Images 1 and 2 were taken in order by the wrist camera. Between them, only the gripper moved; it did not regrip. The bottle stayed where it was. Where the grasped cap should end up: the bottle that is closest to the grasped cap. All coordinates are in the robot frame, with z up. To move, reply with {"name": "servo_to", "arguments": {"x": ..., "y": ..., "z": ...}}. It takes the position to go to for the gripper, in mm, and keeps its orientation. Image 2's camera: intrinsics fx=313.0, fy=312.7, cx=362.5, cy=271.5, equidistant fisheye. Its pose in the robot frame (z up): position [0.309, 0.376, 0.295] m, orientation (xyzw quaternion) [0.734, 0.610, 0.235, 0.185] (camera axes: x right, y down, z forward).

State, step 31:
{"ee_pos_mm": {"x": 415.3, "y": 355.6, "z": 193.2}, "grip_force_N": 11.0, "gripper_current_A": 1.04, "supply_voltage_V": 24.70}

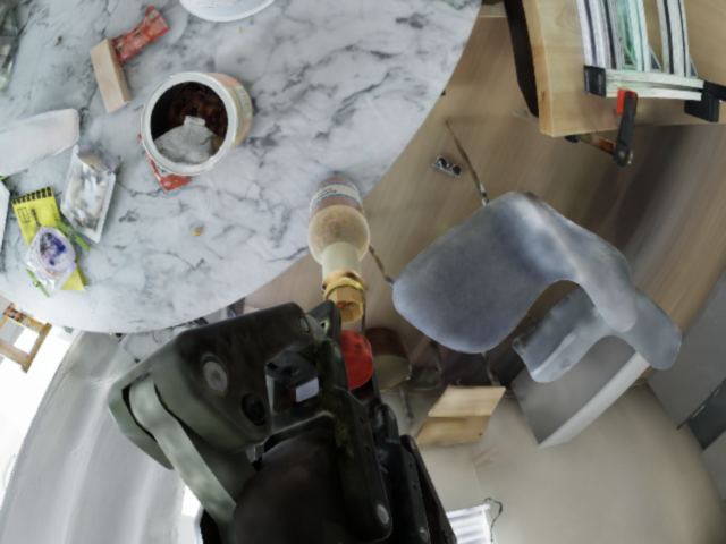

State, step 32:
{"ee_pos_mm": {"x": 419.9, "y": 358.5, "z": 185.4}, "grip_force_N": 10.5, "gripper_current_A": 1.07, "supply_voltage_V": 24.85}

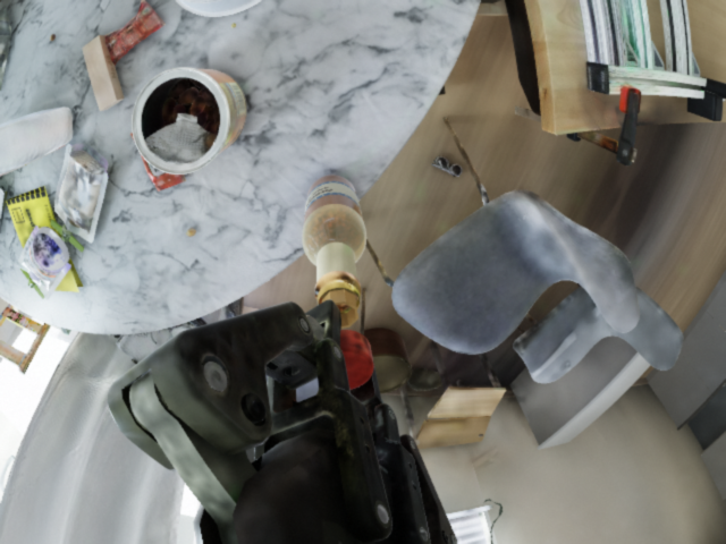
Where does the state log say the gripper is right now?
{"x": 419.9, "y": 358.5, "z": 185.4}
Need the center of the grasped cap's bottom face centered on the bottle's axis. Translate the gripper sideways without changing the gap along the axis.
{"name": "servo_to", "arguments": {"x": 422.1, "y": 358.4, "z": 185.4}}
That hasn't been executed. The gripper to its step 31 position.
{"name": "servo_to", "arguments": {"x": 415.3, "y": 355.6, "z": 193.2}}
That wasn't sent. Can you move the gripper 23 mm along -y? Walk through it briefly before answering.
Now at {"x": 419.9, "y": 358.5, "z": 185.4}
Move by {"x": 0.0, "y": -23.0, "z": 0.0}
x: 419.9 + 0.0 = 419.9
y: 358.5 - 23.0 = 335.5
z: 185.4 + 0.0 = 185.4
Answer: {"name": "servo_to", "arguments": {"x": 419.9, "y": 335.5, "z": 185.4}}
